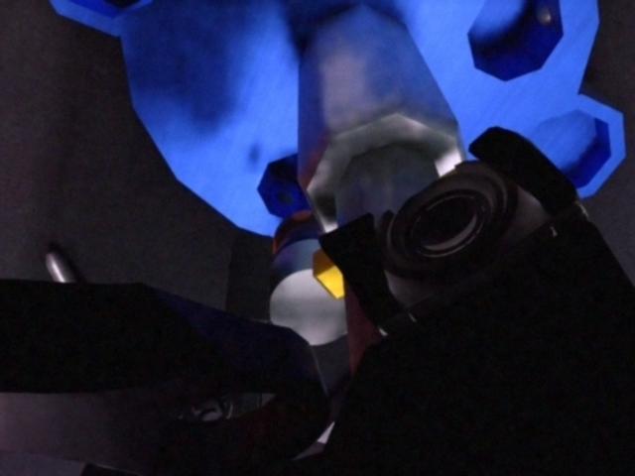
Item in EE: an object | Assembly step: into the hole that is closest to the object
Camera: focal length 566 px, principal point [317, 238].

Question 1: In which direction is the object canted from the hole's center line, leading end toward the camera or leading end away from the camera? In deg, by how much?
away, 10 degrees

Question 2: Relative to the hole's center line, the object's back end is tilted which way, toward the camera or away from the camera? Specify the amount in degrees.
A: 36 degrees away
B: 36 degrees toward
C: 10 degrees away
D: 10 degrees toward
D

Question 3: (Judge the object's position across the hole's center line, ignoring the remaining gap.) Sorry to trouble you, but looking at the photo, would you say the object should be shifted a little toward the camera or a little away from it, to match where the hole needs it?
toward

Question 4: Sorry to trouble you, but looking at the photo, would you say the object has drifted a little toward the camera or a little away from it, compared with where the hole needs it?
away

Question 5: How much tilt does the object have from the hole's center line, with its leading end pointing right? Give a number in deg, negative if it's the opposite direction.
-1

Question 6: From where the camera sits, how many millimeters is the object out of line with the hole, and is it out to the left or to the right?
3 mm, to the right

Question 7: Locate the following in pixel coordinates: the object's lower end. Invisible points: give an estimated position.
[309, 240]

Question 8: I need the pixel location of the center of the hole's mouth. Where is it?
[298, 189]

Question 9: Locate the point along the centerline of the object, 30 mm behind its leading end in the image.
[313, 305]

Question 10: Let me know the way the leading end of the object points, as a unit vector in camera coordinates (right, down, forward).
[-0.04, -0.43, 0.90]

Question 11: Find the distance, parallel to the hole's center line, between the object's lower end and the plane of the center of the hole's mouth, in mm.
6 mm

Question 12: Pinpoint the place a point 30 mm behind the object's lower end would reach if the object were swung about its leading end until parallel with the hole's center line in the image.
[311, 327]

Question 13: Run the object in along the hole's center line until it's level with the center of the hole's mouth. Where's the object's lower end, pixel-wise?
[309, 228]
